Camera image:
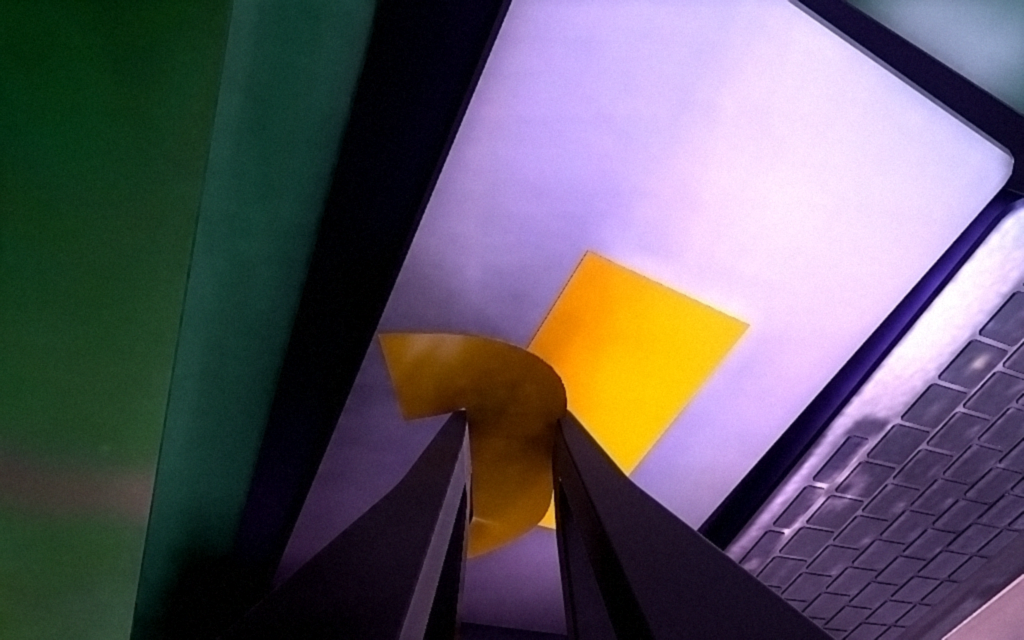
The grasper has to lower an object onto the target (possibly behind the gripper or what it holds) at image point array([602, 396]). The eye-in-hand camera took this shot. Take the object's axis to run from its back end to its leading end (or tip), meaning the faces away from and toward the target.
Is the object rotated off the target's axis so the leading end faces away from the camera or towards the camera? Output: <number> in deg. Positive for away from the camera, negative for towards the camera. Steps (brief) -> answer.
If it were straight, the object would be seen about 47° from end-on
It's seen about 65° from end-on
Its back end leans 65 - 47 = 18° away from the camera, so its leading end points towards the camera
So: -18

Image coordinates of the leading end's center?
[493, 466]

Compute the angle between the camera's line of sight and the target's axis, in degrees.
43°

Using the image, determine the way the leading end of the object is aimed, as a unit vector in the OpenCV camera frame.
[-0.17, -0.76, 0.63]

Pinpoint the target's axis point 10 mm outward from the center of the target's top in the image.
[614, 422]

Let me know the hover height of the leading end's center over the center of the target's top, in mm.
17.4 mm

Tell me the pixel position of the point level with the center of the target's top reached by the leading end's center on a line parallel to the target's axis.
[485, 415]
